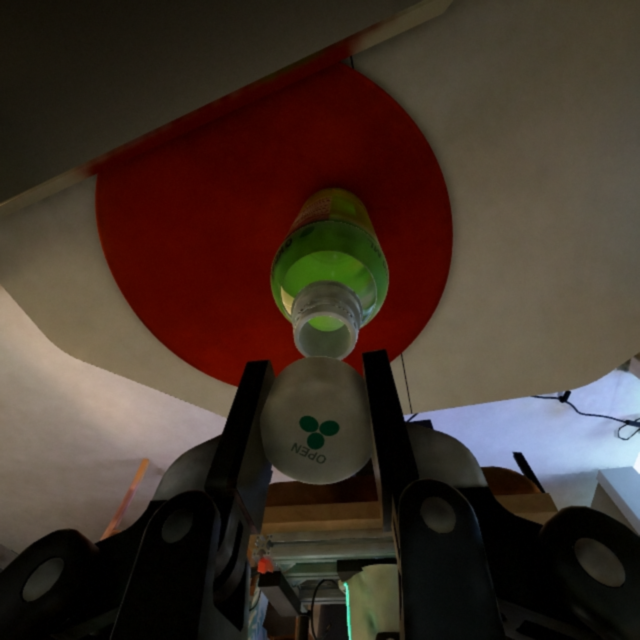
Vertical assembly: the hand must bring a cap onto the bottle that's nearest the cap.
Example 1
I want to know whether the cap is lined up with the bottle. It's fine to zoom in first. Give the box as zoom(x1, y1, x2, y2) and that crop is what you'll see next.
zoom(230, 310, 440, 520)
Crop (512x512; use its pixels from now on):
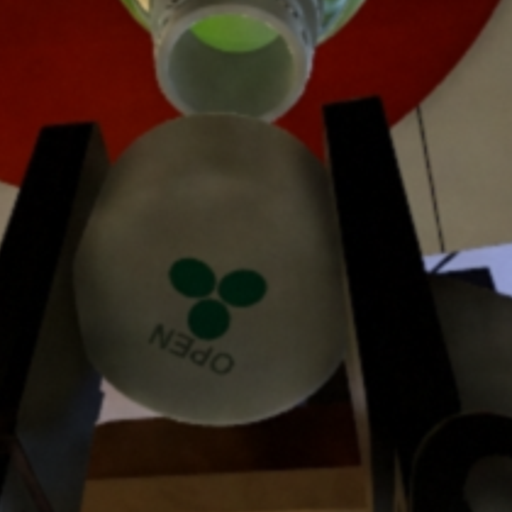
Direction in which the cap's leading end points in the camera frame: [0.05, -0.27, 0.96]
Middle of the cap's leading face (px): [219, 220]
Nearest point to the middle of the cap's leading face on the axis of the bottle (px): [220, 219]
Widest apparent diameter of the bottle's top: 154 px
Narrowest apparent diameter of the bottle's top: 126 px
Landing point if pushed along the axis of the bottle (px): [230, 71]
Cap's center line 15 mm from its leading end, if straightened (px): [211, 325]
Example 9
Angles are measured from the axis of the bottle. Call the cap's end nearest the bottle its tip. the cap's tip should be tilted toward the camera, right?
yes
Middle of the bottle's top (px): [231, 70]
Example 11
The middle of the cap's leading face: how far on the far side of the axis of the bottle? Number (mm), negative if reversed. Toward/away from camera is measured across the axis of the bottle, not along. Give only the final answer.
0
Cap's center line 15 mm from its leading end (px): [212, 298]
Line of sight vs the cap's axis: 31°
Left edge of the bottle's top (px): [154, 64]
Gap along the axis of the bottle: 33 mm
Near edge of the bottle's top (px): [236, 2]
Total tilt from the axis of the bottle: 14°
